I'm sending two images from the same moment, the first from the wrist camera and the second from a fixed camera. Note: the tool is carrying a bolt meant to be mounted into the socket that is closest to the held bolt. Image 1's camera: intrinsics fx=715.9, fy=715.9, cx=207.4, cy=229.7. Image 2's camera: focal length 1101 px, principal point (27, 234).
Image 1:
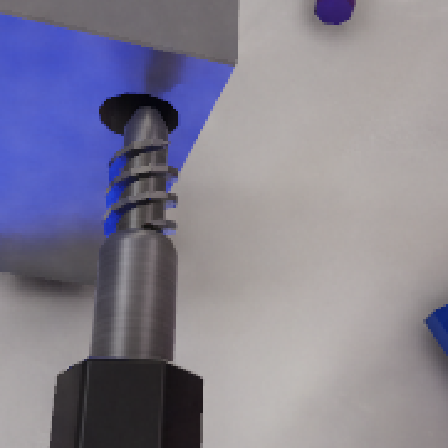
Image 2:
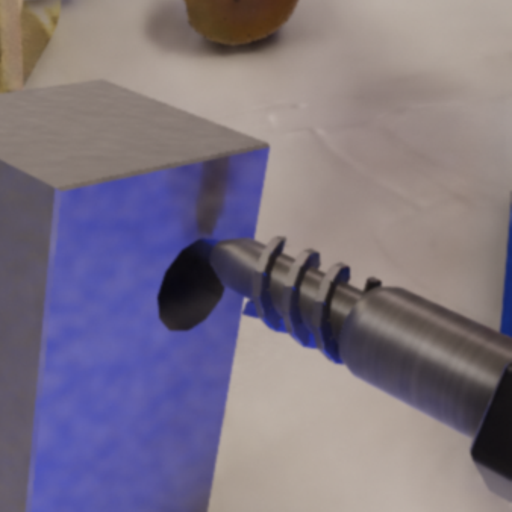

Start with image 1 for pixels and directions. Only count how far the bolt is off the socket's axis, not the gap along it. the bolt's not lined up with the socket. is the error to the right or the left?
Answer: to the right

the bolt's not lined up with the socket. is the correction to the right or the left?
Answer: to the left

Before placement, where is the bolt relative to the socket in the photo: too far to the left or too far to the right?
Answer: It's too far to the right.

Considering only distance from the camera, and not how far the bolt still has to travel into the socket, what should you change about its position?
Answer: Move it farther from the camera

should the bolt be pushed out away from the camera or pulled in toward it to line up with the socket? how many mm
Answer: pushed out away from the camera, 6.4 mm

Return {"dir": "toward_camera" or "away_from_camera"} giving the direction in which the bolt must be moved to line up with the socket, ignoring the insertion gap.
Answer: {"dir": "away_from_camera"}
